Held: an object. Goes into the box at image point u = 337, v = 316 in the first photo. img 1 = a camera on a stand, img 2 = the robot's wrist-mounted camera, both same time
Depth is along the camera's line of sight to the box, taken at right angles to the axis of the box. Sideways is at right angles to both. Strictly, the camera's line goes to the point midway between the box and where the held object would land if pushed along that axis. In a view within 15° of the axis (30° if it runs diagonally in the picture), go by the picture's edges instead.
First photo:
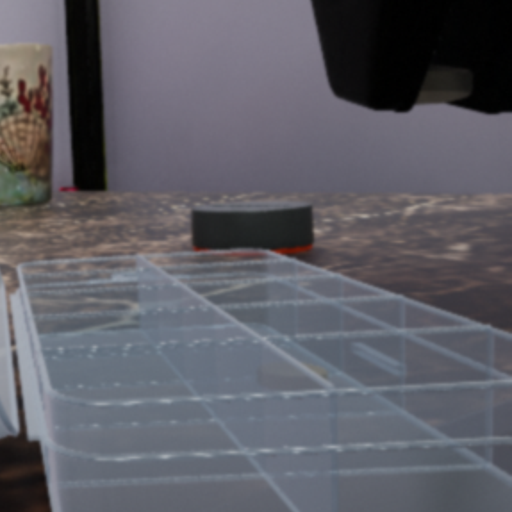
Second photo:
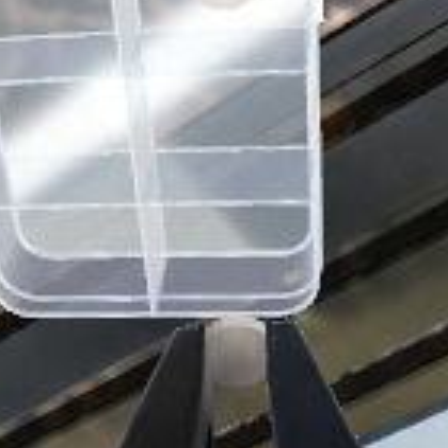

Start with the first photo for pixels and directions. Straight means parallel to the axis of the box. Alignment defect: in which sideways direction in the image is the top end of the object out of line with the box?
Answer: Right

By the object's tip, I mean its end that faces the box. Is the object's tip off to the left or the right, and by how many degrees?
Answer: The left, 4°

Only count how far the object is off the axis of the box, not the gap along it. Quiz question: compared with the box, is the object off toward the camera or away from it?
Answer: Toward it

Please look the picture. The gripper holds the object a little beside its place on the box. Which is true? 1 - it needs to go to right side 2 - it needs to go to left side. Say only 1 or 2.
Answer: 2

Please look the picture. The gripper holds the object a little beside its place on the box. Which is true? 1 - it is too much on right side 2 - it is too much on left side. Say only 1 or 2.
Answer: 1
